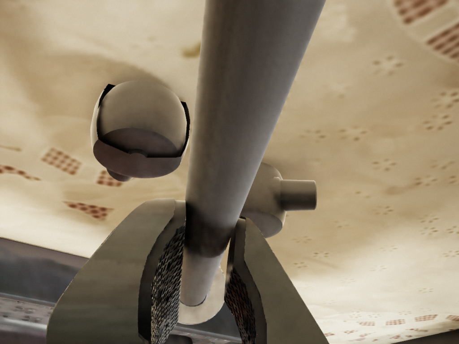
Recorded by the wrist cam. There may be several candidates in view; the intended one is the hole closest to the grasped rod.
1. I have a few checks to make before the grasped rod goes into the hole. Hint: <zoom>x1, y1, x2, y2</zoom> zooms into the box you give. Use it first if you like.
<zoom>140, 244, 240, 344</zoom>
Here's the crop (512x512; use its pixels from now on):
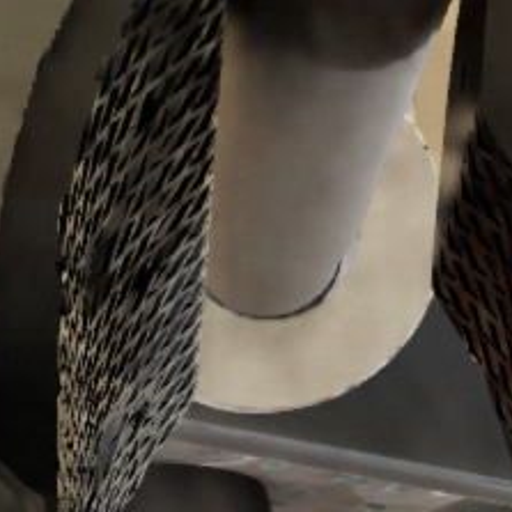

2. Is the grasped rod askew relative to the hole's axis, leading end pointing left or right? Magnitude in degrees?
left, 1.0°

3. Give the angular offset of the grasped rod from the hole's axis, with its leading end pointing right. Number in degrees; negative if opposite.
-1.0

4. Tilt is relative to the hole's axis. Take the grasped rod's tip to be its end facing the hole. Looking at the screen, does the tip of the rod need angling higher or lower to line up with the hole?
Higher

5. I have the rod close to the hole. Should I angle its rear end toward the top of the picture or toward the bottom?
Bottom

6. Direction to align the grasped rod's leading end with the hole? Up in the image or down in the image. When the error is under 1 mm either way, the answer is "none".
up

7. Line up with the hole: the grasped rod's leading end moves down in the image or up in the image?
up

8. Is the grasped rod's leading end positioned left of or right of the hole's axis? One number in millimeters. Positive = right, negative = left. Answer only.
-0.7
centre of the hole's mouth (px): (268, 225)
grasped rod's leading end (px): (266, 240)
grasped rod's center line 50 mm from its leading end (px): (301, 98)
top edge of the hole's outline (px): (270, 133)
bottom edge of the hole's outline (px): (267, 320)
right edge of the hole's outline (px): (360, 226)
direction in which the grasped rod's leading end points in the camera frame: [-0.11, 0.40, 0.91]
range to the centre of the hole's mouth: 25.4 cm
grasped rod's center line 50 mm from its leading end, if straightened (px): (287, 191)
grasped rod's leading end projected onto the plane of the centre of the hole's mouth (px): (260, 254)
